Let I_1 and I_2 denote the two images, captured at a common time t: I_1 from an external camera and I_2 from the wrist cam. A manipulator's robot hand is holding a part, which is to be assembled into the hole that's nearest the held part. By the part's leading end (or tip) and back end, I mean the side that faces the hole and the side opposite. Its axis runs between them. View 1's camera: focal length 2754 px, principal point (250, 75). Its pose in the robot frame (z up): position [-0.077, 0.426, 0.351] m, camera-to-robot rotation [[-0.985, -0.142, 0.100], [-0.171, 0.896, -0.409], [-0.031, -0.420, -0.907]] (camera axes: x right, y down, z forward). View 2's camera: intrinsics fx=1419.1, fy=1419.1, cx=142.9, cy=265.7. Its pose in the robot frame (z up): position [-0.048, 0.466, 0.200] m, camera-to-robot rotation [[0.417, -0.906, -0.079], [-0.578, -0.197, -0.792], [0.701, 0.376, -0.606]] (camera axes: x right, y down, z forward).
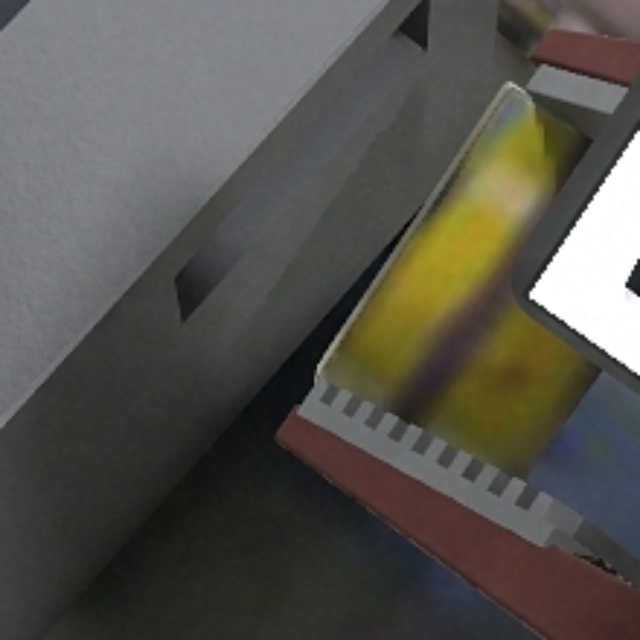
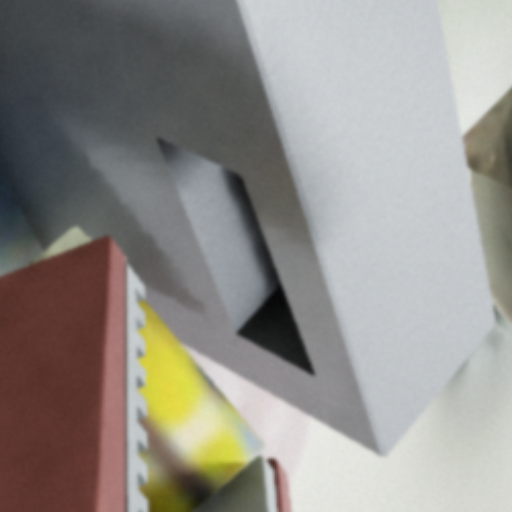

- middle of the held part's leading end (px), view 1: (410, 232)
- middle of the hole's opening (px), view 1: (306, 157)
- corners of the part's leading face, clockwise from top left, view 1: (507, 79), (511, 86), (310, 389), (314, 370)
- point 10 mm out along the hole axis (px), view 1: (385, 218)
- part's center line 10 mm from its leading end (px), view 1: (496, 288)
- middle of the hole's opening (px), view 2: (240, 263)
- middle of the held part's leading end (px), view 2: (174, 338)
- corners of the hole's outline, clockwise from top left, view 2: (155, 136), (245, 177), (315, 377), (235, 333)
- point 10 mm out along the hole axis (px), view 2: (188, 319)
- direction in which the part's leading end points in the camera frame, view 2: [0.75, -0.66, 0.06]
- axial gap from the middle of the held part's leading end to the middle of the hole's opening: 12.8 mm
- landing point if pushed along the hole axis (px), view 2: (241, 265)
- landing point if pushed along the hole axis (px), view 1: (308, 154)

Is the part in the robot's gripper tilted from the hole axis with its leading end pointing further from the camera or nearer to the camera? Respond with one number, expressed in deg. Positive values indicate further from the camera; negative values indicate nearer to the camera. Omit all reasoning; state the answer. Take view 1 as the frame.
-16

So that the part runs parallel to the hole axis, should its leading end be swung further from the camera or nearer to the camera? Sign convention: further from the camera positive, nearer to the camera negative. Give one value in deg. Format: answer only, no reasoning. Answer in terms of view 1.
16

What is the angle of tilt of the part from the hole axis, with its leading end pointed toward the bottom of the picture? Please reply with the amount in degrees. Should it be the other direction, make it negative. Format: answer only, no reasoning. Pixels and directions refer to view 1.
4

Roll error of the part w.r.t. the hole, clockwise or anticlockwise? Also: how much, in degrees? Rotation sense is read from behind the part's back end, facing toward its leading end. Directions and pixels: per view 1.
24 deg anticlockwise

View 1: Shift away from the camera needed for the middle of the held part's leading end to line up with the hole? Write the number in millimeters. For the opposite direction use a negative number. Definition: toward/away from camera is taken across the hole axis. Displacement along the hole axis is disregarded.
-0.1

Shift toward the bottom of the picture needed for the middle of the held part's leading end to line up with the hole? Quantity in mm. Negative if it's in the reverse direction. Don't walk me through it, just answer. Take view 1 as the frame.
0.4

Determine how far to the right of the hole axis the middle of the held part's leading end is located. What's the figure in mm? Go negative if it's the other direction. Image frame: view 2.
0.2
